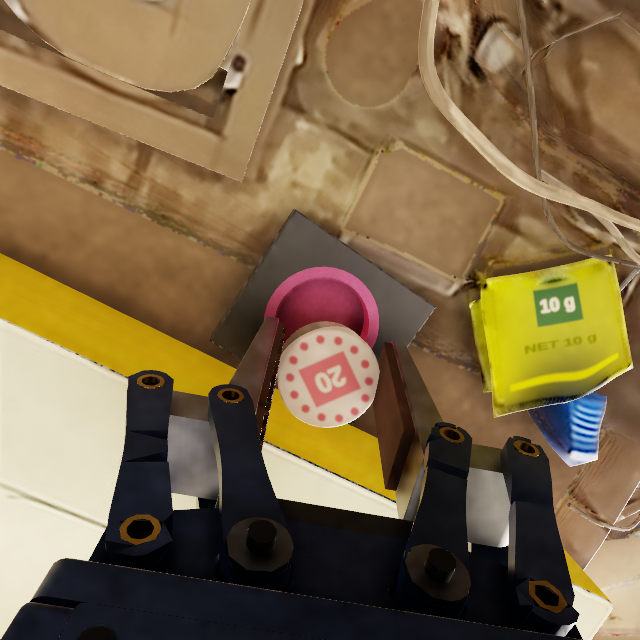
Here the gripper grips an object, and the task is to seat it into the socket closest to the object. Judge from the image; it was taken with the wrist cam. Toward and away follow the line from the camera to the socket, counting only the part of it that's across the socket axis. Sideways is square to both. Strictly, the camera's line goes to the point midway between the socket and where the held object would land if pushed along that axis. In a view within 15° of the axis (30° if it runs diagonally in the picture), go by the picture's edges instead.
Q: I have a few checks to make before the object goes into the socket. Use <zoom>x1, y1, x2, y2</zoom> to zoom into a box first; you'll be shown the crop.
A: <zoom>200, 260, 450, 510</zoom>
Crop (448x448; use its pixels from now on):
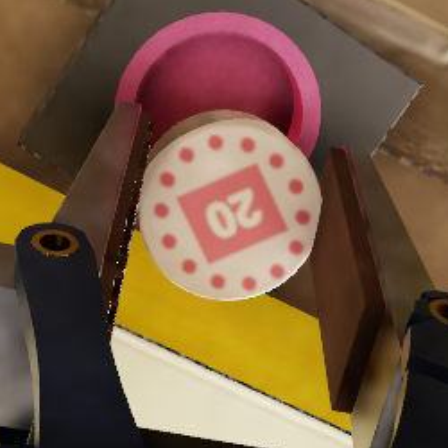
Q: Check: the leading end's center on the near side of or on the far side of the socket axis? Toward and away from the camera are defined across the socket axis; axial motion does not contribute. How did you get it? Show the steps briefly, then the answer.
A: Leading end at (222,193), socket at (218,116)
Gap along the axis ≈ 9.1 mm
Pushed straight in, it lands at (217,179)
Its miss has a component of 56.9 px to the far side
Scale that way ≈ 4.47 px/mm
Offset = 56.9 / 4.47 = 12.7 mm
Answer: Far side
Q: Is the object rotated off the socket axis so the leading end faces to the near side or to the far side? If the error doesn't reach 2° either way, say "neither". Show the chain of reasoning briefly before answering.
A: If it were straight, the object would be seen about 20° from end-on
It's seen about 16° from end-on
Its tail end leans 20 - 16 = 4° to the near side, so its leading end points to the far side
Answer: Far side
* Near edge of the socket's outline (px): (183,39)
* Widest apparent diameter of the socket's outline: 171 px
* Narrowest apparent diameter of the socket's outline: 164 px
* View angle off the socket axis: 15°
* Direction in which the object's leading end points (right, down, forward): [-0.11, -0.16, 0.98]
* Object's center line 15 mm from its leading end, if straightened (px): (232,217)
